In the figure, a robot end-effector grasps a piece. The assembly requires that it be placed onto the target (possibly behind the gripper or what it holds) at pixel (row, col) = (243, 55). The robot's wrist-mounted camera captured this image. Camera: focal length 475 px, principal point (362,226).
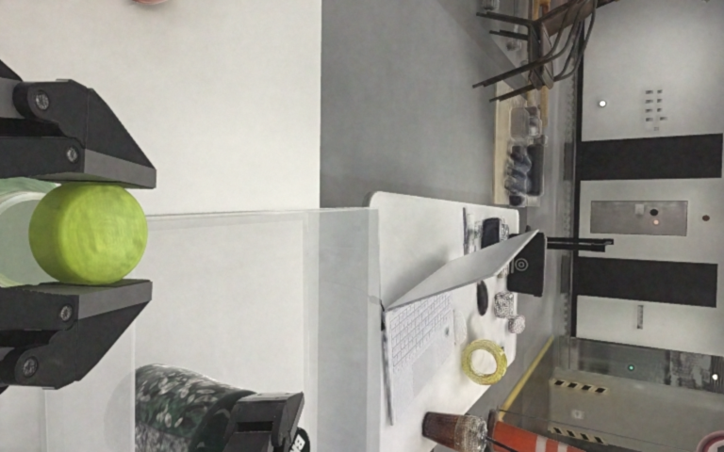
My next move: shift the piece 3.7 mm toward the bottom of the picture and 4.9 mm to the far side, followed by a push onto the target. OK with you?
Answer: Not yet. That move goes the wrong way. Tilt the piece's back end 5 degrees to the near side, pivoting on its leading end. Move the piece 3.7 mm toward the bottom of the picture and 4.9 mm to the near side. Then guide it straight on.
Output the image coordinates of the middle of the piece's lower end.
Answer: (81,233)
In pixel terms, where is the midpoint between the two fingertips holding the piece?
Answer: (113,233)
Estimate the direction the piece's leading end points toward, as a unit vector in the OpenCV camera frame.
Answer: [-0.91, 0.00, 0.41]
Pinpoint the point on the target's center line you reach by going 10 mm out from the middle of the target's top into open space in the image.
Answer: (75,245)
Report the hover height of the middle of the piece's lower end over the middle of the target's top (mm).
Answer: 4.0 mm
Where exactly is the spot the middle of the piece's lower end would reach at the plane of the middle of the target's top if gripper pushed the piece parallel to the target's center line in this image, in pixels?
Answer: (74,232)
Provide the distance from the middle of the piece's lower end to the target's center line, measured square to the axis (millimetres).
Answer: 6.1 mm
